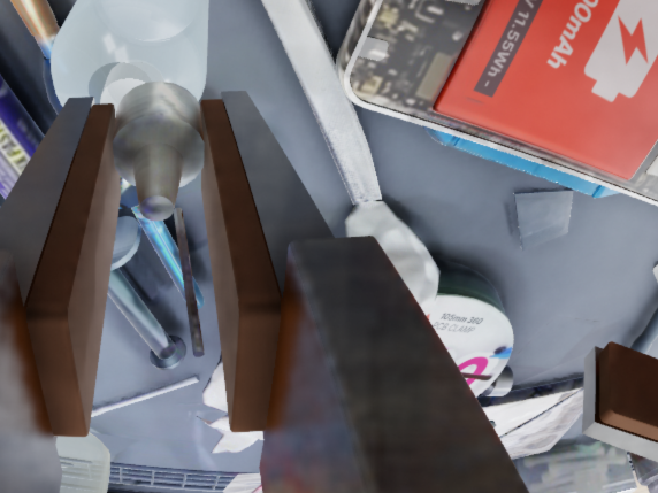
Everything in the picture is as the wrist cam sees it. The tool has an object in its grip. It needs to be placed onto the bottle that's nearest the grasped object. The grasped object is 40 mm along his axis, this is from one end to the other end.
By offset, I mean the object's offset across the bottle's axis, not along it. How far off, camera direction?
0.7 mm too close to the camera.

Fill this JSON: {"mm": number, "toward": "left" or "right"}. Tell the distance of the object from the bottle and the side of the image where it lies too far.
{"mm": 4.5, "toward": "right"}

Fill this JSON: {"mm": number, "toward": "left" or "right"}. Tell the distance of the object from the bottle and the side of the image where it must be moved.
{"mm": 4.5, "toward": "left"}

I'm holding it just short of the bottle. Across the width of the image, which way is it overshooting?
To the right.

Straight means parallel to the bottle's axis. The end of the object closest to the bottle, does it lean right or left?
It leans left.

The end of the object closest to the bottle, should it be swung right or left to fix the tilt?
It should be swung right.

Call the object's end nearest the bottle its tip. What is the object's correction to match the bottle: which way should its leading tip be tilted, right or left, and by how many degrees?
Right, 3 degrees
